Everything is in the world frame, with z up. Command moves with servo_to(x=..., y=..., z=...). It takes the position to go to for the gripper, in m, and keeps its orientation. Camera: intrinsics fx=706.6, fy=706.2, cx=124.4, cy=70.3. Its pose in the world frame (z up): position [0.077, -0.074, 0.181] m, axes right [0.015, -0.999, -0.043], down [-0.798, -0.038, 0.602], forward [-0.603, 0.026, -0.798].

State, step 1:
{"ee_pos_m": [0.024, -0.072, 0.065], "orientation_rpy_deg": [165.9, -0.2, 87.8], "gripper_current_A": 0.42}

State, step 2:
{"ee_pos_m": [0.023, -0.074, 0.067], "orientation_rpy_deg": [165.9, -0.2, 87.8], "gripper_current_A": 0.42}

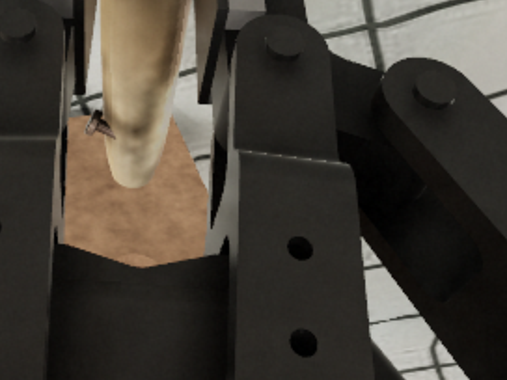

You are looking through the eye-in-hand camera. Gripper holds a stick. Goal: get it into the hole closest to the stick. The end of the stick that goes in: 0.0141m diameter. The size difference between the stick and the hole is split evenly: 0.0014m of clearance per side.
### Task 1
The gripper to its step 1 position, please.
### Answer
servo_to(x=0.024, y=-0.072, z=0.065)
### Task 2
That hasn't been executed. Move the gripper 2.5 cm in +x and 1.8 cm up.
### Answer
servo_to(x=0.048, y=-0.074, z=0.085)
